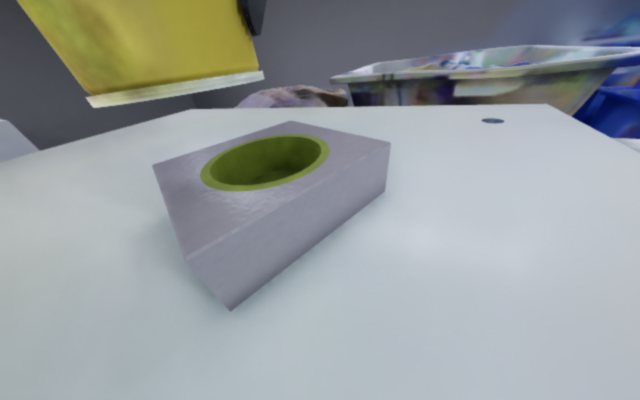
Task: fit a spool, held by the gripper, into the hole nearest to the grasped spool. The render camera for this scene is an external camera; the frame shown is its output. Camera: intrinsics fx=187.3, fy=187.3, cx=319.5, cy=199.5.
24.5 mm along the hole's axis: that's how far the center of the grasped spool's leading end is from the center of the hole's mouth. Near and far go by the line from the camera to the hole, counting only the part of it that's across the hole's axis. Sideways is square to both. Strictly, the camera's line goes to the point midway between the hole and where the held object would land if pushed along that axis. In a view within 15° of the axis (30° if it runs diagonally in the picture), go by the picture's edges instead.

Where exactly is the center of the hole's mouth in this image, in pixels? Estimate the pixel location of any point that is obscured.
(267, 155)

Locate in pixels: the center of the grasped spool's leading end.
(191, 90)

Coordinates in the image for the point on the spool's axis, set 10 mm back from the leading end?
(167, 39)

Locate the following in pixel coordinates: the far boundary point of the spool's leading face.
(197, 88)

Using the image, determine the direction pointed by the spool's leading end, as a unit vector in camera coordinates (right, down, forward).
[0.13, 0.80, 0.59]

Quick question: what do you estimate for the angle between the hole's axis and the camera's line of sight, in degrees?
68.8

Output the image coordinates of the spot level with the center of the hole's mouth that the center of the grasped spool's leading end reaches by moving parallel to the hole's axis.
(229, 174)

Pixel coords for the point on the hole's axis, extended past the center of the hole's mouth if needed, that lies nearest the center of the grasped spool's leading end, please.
(245, 80)

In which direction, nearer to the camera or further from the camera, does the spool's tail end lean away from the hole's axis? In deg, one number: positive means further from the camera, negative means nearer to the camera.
1.4

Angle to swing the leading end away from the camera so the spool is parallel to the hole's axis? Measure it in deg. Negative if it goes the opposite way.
1.4

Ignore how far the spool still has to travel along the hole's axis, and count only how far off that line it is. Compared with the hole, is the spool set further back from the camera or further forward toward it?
Further forward

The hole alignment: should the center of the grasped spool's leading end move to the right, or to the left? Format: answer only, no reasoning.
right
